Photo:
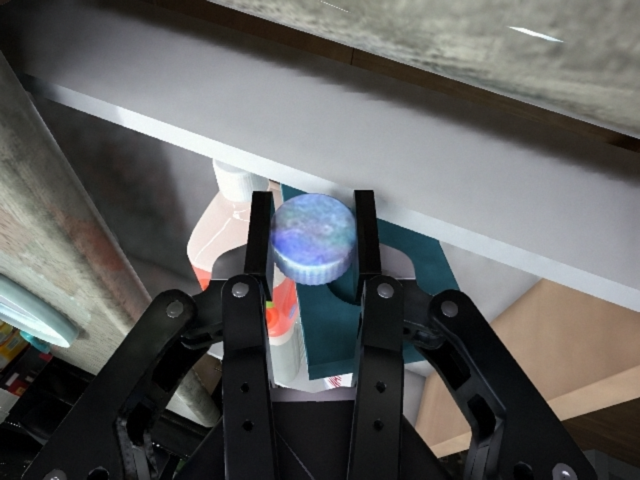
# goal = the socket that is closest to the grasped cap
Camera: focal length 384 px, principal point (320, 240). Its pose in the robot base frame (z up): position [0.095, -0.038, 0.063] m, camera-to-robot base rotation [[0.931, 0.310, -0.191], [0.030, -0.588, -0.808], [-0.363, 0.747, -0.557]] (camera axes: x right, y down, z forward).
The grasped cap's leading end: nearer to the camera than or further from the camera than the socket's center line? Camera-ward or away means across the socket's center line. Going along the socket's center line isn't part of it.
nearer
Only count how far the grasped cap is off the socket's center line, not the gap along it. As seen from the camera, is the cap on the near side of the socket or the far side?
near
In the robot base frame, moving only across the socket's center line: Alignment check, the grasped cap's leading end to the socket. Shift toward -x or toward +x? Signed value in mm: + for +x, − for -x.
18
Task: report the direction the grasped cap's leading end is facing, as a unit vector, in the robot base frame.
[-0.02, -0.99, -0.10]
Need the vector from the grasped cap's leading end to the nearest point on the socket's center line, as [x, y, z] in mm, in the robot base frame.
[18.3, 0.8, -11.1]
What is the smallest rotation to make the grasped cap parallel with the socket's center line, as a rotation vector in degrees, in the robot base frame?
[-6, 0, 4]
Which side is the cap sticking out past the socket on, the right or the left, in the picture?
left
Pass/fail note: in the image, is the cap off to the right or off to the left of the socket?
Off to the left
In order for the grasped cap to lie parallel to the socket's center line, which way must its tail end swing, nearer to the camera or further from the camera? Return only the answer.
further
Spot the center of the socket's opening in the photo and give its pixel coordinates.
(361, 271)
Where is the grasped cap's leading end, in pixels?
(313, 247)
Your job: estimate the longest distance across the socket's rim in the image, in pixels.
77 px
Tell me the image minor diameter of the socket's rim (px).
65 px
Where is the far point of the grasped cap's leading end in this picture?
(316, 212)
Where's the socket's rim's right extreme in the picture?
(400, 273)
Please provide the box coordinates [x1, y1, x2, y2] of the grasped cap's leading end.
[271, 212, 355, 285]
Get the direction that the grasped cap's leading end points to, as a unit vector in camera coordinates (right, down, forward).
[-0.01, 0.50, 0.87]
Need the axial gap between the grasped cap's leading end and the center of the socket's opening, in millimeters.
24 mm
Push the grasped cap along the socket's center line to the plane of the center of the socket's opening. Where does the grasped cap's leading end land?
(314, 278)
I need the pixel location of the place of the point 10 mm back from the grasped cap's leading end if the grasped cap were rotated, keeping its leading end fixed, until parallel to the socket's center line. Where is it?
(312, 231)
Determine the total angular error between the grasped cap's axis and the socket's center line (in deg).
7.0°
